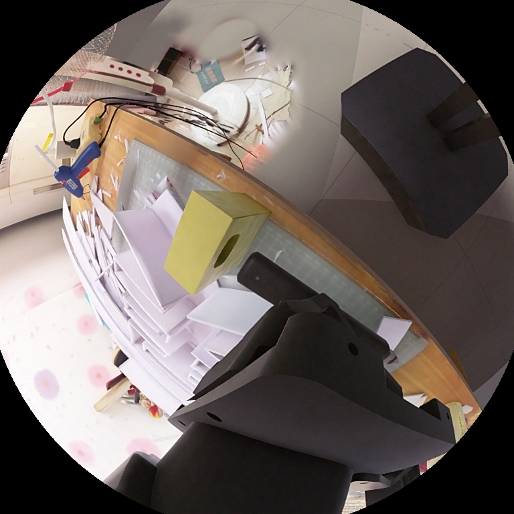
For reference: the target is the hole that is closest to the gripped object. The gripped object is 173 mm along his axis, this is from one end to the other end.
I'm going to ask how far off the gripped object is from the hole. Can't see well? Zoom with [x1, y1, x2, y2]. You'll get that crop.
[200, 190, 320, 310]
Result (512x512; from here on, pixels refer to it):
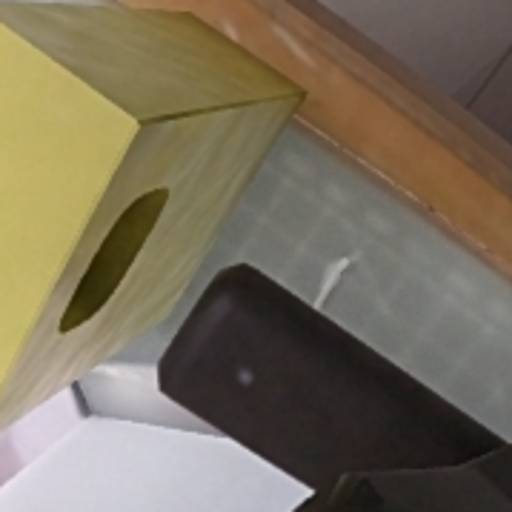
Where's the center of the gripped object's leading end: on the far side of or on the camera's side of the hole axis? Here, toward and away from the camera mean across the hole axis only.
far side
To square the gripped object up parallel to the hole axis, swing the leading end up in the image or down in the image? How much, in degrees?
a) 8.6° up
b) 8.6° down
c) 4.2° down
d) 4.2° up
d
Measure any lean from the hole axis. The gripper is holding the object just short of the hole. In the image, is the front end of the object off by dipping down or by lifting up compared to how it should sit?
down
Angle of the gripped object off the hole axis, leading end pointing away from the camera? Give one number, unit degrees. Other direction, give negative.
-7.6
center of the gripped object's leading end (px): (187, 318)
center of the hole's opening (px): (113, 261)
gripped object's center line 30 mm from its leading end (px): (349, 425)
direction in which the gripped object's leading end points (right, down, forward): [-0.83, -0.56, 0.00]
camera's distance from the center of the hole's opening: 12.1 cm
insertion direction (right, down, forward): [-0.79, -0.60, 0.13]
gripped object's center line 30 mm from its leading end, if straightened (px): (344, 439)
